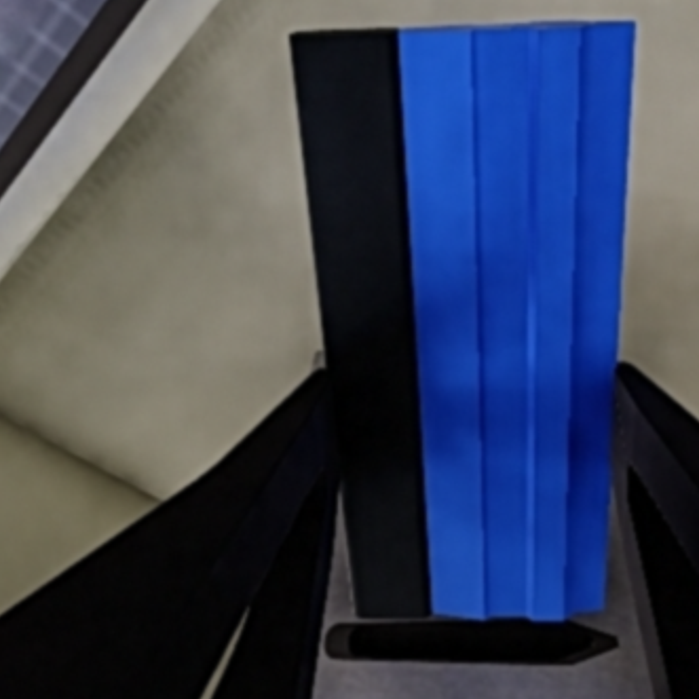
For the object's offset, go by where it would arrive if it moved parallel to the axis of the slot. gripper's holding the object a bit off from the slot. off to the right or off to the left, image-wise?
to the right
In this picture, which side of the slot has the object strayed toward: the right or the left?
It has strayed toward the right.
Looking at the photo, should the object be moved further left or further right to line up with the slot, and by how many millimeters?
Further left, 1.3 mm
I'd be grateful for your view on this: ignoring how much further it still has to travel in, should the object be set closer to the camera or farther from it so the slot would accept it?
farther
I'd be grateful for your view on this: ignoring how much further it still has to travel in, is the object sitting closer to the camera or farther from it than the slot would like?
closer
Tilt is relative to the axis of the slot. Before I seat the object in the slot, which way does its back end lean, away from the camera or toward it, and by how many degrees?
Away from the camera, by 7 degrees.
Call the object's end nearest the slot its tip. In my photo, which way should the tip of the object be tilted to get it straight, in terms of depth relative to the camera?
Away from the camera
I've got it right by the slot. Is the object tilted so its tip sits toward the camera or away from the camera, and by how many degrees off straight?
Tip toward the camera, 7°
